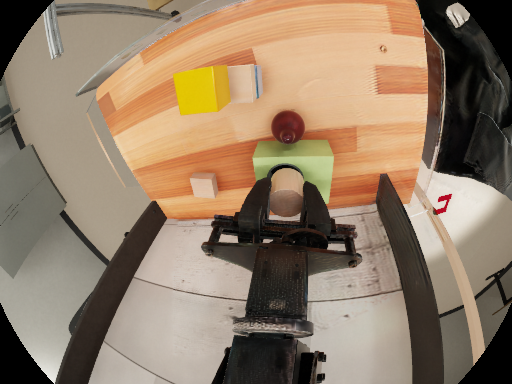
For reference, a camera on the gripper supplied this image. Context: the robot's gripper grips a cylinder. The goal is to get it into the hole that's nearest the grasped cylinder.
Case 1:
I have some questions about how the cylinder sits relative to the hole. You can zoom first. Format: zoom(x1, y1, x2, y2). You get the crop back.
zoom(240, 120, 340, 220)
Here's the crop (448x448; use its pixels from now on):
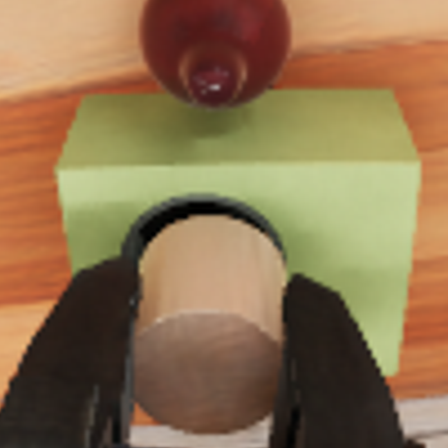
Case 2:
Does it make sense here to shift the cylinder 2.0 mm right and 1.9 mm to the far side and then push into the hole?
Not yet. That move goes the wrong way. Shift the cylinder 2.0 mm left and 1.9 mm to the far side. Then slide it straight in.
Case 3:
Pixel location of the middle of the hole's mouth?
[203, 266]
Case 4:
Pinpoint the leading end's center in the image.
[212, 277]
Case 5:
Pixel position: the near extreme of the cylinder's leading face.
[216, 213]
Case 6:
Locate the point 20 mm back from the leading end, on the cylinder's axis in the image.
[208, 340]
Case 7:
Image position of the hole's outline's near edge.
[206, 201]
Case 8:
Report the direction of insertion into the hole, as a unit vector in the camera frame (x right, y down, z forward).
[0.16, -0.62, 0.77]
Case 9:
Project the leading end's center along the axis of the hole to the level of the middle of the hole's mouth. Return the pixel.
[213, 258]
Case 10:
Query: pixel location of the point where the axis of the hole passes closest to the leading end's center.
[201, 284]
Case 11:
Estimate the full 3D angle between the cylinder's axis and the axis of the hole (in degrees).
0 degrees
